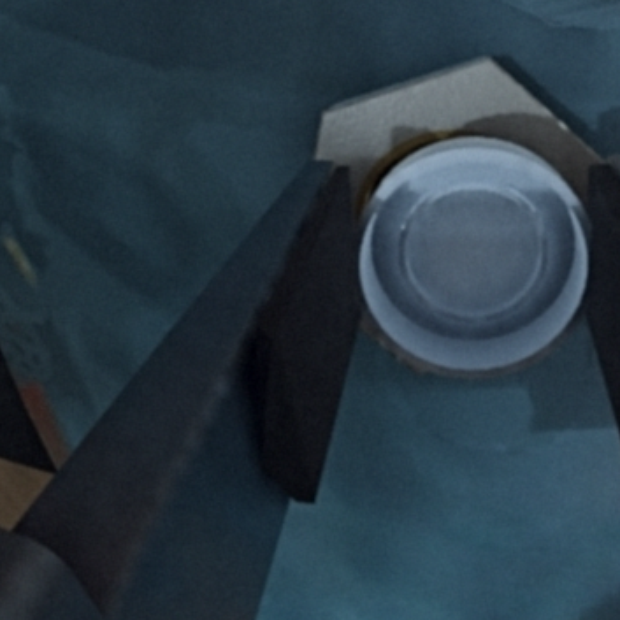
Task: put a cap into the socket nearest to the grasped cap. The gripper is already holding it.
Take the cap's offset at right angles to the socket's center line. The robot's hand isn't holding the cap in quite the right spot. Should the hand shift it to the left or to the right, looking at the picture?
It should shift it to the left.
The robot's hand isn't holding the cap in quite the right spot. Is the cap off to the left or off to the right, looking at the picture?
It's off to the right.
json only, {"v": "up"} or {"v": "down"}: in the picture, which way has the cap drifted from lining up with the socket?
{"v": "up"}
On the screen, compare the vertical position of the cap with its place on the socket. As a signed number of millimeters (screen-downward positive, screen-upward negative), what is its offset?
-5.8 mm
